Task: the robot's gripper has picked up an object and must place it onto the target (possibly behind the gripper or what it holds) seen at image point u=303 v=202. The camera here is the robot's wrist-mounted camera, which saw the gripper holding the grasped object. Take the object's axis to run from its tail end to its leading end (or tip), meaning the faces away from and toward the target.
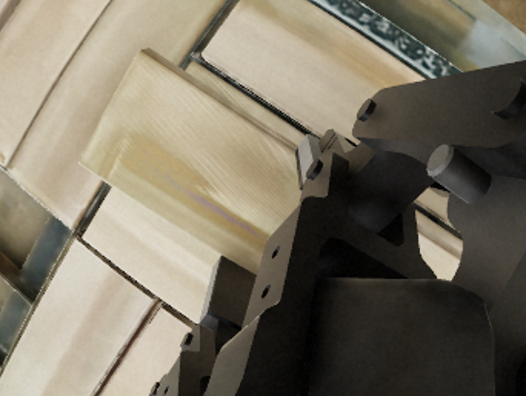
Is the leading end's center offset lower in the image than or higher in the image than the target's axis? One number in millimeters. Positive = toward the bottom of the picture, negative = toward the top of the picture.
2.6

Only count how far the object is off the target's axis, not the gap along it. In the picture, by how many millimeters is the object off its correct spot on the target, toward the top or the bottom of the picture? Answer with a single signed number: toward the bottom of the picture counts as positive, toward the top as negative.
+2.6 mm

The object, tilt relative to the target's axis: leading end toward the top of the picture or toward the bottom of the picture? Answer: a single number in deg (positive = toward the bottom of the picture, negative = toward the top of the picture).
-18.0
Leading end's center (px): (294, 216)
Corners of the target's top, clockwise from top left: (192, 58), (472, 247), (411, 336), (131, 149)
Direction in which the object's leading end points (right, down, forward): [-0.02, -0.25, 0.97]

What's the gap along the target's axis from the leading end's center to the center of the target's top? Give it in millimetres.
Unclear from nearly end-on: probably 24 to 44 mm. A side view would settle it.
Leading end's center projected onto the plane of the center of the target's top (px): (295, 208)
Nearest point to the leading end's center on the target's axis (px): (304, 208)
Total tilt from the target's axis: 18.1 degrees
